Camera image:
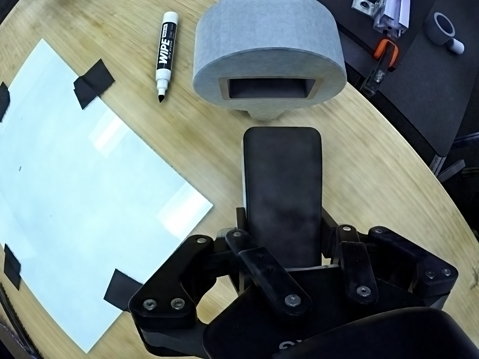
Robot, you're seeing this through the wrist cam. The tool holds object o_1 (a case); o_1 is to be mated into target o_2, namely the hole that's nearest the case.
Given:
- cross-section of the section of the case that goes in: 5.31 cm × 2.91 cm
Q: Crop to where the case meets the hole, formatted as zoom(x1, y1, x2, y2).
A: zoom(110, 10, 400, 300)
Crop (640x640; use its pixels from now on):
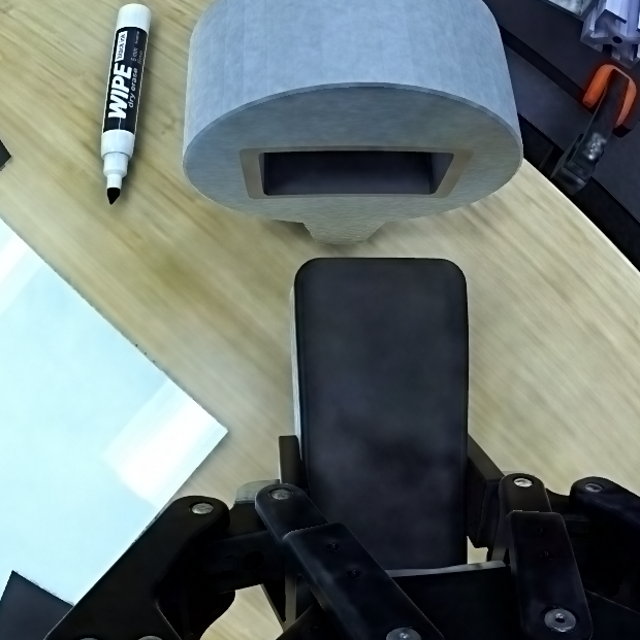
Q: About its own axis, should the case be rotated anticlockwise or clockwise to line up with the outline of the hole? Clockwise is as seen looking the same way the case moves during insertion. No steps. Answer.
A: anticlockwise
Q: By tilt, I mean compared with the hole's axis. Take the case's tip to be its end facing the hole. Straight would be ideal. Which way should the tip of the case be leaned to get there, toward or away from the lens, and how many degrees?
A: Toward the lens, 2°
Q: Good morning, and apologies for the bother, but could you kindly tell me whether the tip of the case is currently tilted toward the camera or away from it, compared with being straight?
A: Away
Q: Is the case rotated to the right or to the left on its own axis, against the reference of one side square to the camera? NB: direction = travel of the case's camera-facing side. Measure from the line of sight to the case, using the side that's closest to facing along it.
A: right
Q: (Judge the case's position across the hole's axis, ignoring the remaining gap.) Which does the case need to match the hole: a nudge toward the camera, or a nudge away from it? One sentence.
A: It needs a nudge toward the camera.
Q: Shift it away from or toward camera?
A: Toward
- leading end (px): [374, 265]
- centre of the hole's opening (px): [354, 174]
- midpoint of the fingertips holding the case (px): [373, 458]
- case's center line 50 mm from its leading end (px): [379, 426]
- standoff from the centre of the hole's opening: 28 mm
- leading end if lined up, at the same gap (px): [358, 259]
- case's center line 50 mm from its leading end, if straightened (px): [378, 425]
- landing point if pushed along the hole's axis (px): [369, 184]
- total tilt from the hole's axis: 2°
